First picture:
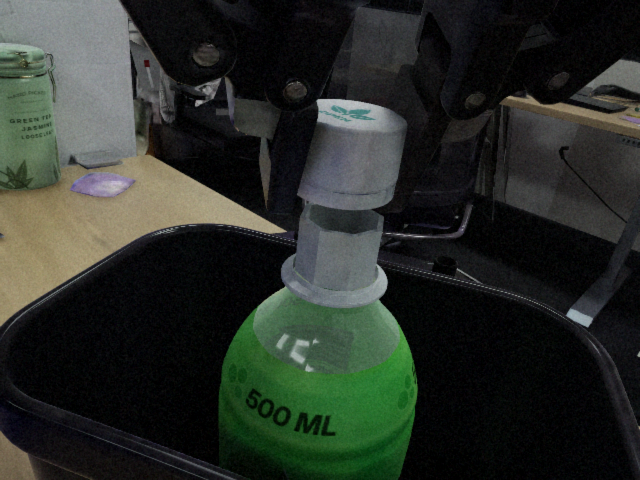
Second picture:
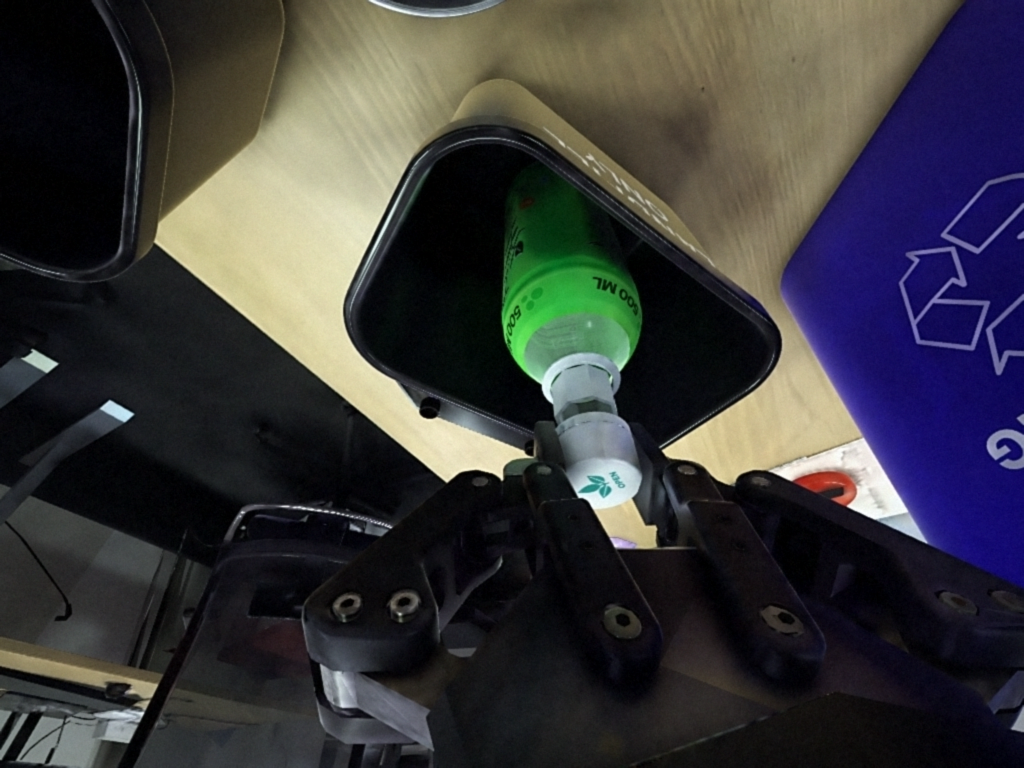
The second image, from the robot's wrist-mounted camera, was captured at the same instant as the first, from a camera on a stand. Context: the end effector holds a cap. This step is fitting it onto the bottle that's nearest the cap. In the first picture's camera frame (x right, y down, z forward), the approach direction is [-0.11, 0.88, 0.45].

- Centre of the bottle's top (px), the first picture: [342, 216]
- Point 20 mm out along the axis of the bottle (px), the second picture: [593, 461]
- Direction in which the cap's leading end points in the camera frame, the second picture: [-0.01, -0.67, 0.75]
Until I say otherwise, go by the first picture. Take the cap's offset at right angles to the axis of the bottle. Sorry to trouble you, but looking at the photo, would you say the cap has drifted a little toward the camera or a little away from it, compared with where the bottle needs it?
away
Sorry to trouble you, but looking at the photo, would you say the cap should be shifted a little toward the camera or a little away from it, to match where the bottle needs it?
toward
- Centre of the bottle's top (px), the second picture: [586, 418]
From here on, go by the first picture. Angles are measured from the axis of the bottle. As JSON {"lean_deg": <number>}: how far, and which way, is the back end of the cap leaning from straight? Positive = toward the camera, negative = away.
{"lean_deg": 2}
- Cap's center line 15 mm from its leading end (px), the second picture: [596, 472]
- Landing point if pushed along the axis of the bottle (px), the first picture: [337, 212]
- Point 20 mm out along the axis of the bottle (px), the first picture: [353, 147]
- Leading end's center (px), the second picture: [590, 439]
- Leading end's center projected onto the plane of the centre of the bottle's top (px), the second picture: [587, 423]
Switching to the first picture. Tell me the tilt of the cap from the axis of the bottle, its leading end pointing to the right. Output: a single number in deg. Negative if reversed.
0
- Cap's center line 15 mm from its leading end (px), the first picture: [348, 134]
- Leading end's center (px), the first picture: [341, 187]
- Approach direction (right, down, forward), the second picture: [0.00, -0.69, 0.72]
